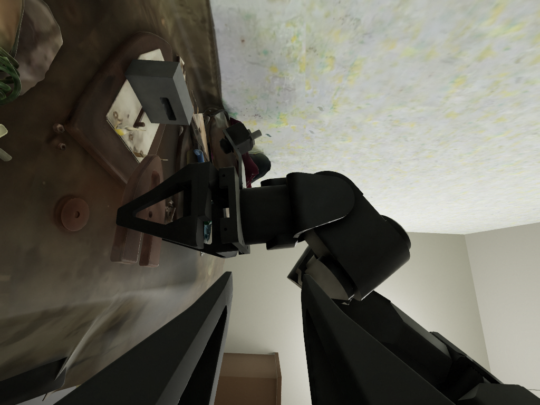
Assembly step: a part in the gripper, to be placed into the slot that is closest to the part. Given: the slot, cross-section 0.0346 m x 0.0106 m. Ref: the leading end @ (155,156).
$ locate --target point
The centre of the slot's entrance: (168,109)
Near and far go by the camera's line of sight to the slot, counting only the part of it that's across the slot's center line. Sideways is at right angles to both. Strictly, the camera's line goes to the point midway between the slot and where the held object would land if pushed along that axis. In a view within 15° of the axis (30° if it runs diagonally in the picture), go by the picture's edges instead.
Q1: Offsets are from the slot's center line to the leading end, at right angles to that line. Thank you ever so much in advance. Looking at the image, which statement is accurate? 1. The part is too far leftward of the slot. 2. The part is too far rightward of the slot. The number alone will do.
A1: 2
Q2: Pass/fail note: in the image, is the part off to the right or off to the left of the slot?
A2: Off to the right
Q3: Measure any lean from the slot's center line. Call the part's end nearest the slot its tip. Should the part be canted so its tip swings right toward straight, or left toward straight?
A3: Right
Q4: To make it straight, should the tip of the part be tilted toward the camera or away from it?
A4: The tip should be tilted 6° away from the camera.
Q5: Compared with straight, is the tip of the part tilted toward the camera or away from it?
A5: The tip is tilted 6° toward the camera.
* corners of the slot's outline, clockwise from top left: (159,97), (167,97), (176,120), (169,120)
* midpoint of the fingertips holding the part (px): (142,226)
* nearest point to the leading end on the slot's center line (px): (150,154)
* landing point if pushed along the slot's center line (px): (172,110)
